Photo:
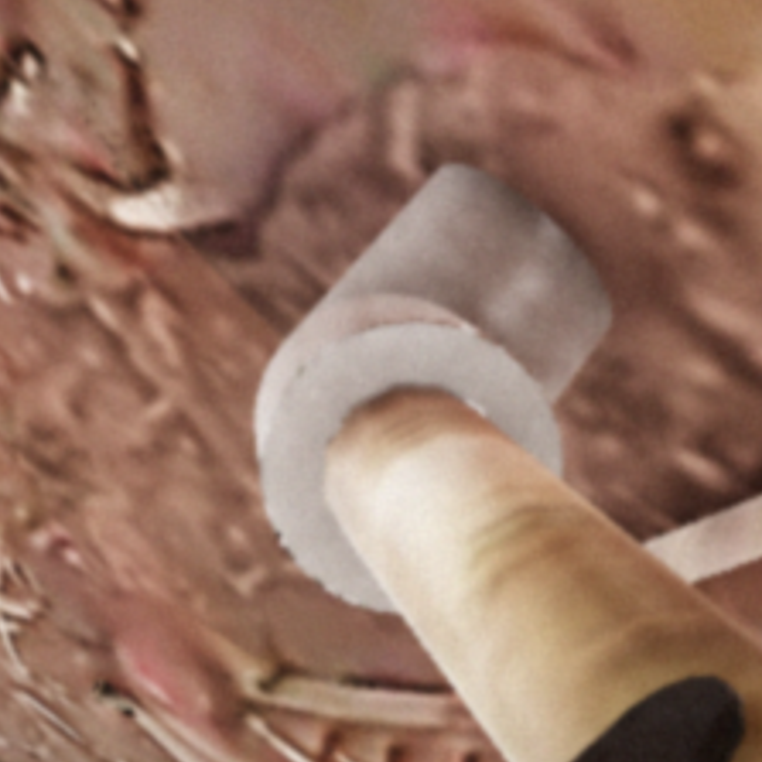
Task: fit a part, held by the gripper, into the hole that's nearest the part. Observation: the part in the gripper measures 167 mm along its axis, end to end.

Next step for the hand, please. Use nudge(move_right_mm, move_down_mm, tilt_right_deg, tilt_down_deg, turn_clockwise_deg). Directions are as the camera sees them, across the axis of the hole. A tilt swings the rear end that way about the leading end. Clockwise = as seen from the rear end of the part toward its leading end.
nudge(1.5, 1.8, -8, -6, 0)
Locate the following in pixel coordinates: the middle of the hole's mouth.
(414, 469)
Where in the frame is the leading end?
(411, 471)
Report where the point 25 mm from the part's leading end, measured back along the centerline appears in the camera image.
(479, 546)
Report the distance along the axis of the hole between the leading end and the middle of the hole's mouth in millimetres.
Unclear when looking along the axis: roughly 1 to 21 mm. A side view would help.
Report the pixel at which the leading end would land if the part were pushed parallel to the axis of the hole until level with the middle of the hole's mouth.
(400, 453)
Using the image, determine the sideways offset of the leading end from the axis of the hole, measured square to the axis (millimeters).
2.3 mm
